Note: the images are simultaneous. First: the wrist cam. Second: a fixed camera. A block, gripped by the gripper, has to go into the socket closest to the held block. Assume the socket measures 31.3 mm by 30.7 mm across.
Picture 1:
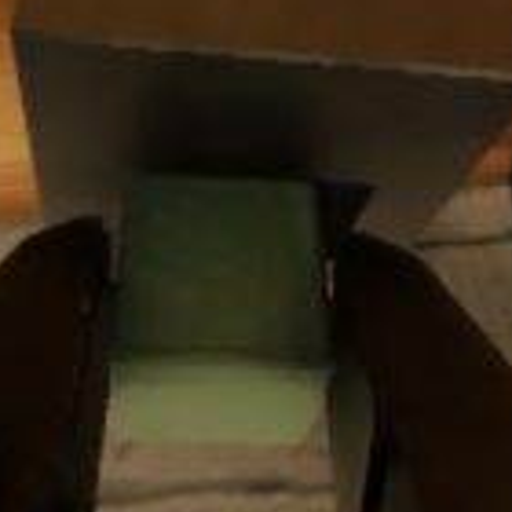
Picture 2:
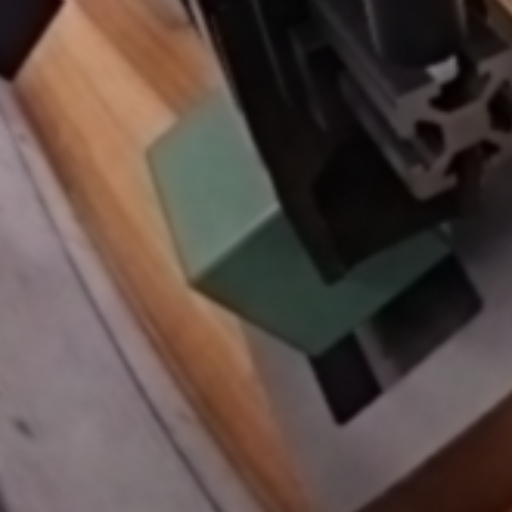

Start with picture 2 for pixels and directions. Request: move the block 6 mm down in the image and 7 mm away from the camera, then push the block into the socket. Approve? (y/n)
No. That move goes the wrong way. Tilt the block's back end 8° down in the image and 4° away from the camera, pivoting on its leading end. Turn it 3° clockwise, as seen from its back end. Move the block 6 mm down in the image and 7 mm towards the camera. Then guide it straight in.
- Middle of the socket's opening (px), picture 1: (264, 221)
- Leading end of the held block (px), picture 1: (216, 225)
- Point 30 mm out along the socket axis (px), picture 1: (271, 407)
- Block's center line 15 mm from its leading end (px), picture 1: (215, 307)
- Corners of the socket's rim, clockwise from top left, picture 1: (182, 171), (378, 185), (330, 261), (169, 252)
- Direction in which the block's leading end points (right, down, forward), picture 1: [0.00, -0.69, 0.72]
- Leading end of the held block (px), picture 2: (350, 242)
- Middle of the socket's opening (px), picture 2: (370, 294)
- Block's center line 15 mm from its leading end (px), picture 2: (295, 199)
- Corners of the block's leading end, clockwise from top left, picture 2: (255, 235), (382, 131), (463, 247), (315, 364)
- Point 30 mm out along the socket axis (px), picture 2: (228, 230)
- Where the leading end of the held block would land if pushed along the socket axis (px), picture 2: (359, 246)
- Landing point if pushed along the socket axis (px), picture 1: (216, 212)
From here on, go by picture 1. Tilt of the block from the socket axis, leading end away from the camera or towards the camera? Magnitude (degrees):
9° away
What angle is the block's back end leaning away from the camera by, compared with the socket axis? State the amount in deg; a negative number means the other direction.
-9
